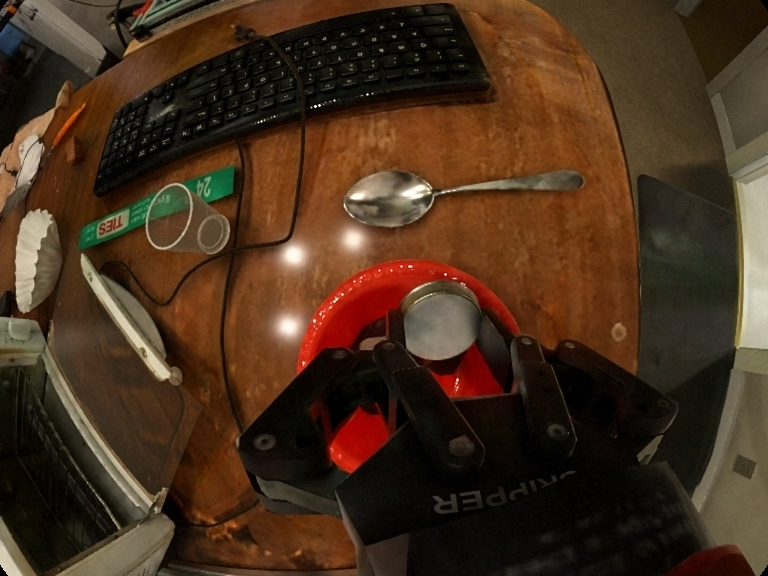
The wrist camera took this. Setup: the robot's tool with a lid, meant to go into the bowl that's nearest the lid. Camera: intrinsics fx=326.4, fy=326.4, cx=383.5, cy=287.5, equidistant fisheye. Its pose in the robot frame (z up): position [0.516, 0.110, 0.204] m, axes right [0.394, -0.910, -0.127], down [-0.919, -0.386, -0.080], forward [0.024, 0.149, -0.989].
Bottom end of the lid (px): (438, 316)
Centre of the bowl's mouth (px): (413, 384)
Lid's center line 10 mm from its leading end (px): (441, 328)
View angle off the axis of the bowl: 12°
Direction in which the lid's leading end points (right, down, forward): [-0.01, -0.49, 0.87]
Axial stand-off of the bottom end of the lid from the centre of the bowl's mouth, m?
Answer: Hard to tell when looking along the axis: roughly 0.0040 to 0.0240 m. A look from the side would settle it.
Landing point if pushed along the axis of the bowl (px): (437, 316)
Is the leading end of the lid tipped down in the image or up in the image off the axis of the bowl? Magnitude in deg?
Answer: Up, 34°
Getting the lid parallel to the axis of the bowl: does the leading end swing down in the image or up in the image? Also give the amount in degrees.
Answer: Down, 34°
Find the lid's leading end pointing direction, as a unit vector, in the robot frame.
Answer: [0.47, 0.33, -0.82]
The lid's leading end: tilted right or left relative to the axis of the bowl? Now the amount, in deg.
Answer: Left, 7°
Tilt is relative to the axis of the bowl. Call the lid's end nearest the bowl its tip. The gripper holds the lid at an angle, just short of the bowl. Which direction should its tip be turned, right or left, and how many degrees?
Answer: Right, 7 degrees
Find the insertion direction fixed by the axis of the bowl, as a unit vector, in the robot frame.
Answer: [0.00, 0.00, -1.00]
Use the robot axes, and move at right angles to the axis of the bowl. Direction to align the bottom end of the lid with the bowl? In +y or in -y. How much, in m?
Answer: -y, 0.0030 m
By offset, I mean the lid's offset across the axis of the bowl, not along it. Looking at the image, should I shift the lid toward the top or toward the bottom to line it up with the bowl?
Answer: Shift it toward the bottom of the image.
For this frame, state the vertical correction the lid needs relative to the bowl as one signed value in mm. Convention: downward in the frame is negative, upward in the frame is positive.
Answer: -39.7 mm
